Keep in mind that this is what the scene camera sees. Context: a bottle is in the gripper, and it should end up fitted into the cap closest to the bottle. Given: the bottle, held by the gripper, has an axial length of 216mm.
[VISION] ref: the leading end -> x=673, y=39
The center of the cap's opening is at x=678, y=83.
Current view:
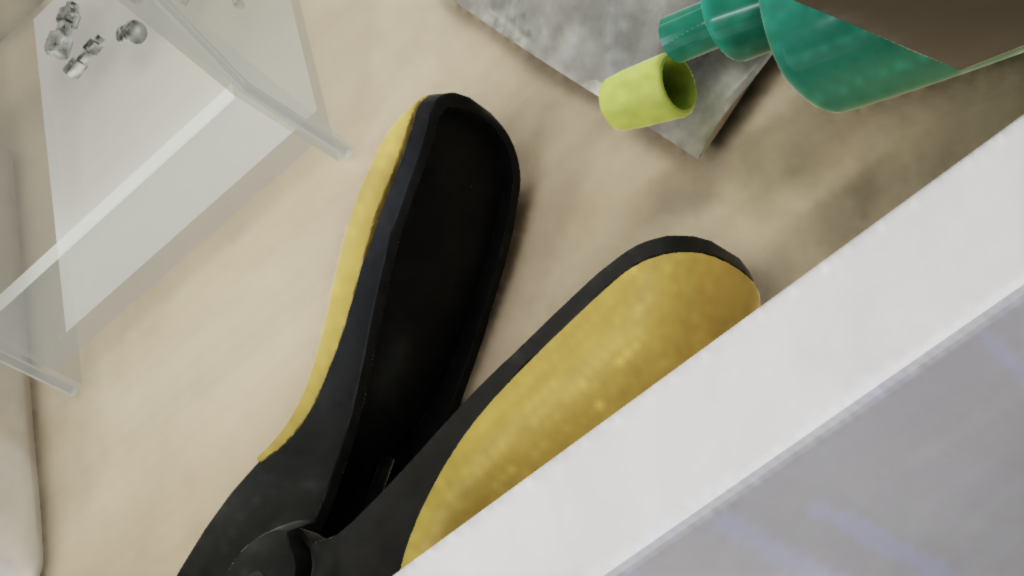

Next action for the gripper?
Tilt the bottle's rear end 3° down in the image, pivoting on its leading end. Shift the bottle 0.0076 m down in the image and 0.0009 m away from the camera. Then guide it straight in.

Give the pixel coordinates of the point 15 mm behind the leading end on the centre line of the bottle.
x=743, y=10

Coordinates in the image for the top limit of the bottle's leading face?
x=664, y=16

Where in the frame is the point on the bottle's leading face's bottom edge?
x=682, y=62

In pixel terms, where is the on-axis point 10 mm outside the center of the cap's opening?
x=725, y=68

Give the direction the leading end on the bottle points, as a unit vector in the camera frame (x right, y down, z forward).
[-0.75, 0.26, 0.61]

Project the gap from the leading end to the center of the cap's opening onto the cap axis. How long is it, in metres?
0.0023 m

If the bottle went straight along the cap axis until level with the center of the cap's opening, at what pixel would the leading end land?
x=662, y=43

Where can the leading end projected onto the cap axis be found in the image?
x=689, y=80

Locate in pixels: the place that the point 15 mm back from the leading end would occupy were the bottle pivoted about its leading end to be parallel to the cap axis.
x=744, y=15
